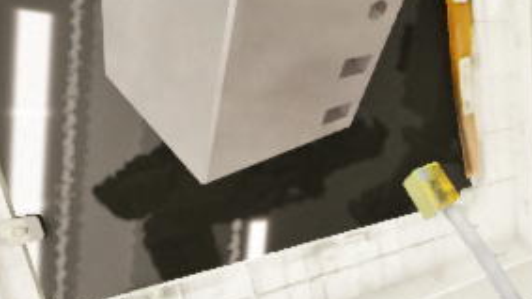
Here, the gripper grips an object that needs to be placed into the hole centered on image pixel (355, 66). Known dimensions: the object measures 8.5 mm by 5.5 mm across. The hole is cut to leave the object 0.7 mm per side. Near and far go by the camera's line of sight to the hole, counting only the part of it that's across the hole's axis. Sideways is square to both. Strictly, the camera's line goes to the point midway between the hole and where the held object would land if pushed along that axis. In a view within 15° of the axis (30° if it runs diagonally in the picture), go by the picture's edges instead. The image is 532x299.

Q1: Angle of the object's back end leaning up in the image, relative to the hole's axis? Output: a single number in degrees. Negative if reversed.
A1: -14
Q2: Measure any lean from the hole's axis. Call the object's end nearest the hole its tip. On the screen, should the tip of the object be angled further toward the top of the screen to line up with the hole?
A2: No
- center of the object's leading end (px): [419, 171]
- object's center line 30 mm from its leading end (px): [487, 278]
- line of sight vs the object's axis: 77°
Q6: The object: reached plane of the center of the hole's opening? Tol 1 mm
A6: no
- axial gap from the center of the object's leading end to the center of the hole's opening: 36 mm
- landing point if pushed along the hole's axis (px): [326, 83]
